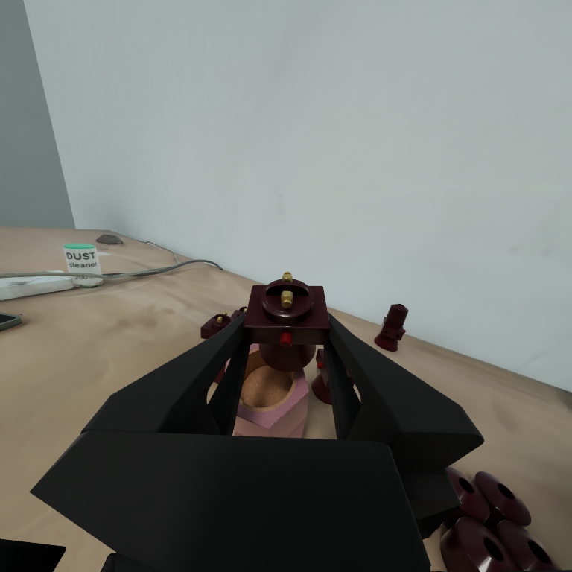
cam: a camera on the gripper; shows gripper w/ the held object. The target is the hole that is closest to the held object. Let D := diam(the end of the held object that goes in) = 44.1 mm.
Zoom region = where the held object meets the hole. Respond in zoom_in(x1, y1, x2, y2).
zoom_in(170, 260, 410, 500)
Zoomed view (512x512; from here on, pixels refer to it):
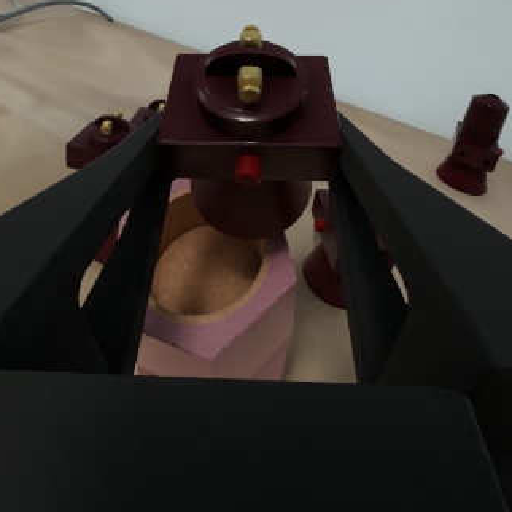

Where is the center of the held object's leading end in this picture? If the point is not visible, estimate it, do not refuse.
(251, 177)

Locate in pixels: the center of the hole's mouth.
(201, 244)

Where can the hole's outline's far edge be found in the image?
(198, 190)

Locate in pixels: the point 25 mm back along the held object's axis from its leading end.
(250, 138)

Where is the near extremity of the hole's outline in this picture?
(205, 314)

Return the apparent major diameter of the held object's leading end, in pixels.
122

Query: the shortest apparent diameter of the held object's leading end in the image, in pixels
112

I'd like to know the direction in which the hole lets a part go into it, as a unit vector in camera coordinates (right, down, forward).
[0.03, 0.81, 0.59]

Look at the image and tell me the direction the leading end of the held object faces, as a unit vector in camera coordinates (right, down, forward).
[0.01, 0.72, 0.69]

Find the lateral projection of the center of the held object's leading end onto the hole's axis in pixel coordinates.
(196, 219)

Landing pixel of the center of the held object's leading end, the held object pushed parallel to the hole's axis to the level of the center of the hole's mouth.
(252, 202)

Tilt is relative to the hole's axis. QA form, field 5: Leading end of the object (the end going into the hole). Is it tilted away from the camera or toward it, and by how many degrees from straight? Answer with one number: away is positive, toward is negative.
8°

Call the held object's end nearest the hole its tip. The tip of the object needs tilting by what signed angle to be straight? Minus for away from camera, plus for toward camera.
+8°

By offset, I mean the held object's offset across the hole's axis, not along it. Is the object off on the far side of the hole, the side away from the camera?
Yes

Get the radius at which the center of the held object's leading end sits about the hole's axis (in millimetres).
24.2
